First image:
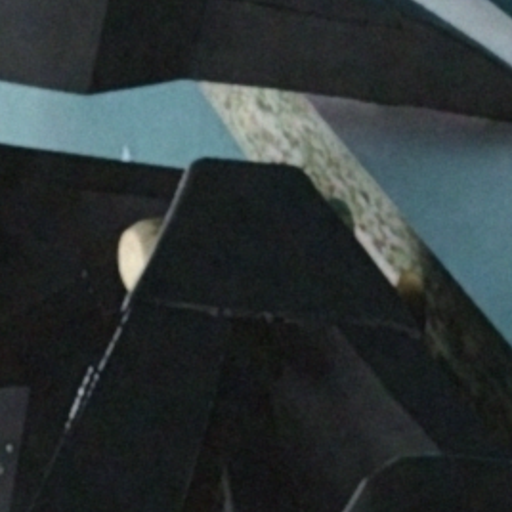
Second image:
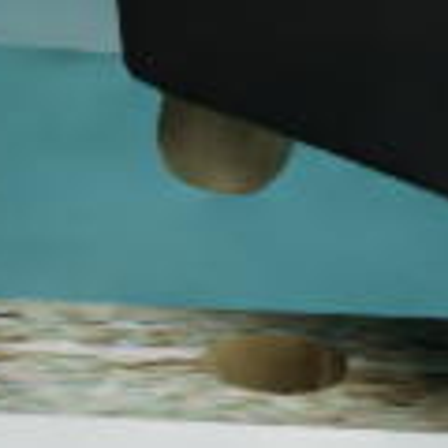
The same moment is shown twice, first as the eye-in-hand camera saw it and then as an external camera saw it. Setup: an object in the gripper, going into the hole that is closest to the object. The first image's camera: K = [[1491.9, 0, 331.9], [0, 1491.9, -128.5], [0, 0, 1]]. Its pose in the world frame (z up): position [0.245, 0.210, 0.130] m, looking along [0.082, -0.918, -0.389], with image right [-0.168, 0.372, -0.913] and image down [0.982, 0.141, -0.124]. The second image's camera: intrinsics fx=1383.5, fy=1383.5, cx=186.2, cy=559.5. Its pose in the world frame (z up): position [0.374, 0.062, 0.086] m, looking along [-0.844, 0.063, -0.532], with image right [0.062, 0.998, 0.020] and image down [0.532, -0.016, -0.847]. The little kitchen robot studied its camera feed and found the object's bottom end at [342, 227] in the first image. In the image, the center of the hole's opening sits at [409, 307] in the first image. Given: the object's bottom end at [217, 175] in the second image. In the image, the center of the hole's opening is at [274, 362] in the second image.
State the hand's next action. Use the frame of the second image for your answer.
Tilt the object's back end 10° left and 6° farther from the camera, pivoting on its leading end. Shift the object 3.7 mm right and 7.3 mm closer to the camera. Then push it straight in.
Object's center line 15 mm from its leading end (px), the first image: [217, 247]
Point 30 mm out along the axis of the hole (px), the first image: [143, 304]
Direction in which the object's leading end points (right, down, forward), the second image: [-0.18, 0.77, 0.61]
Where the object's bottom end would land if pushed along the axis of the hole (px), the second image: [212, 310]
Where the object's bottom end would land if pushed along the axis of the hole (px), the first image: [411, 229]
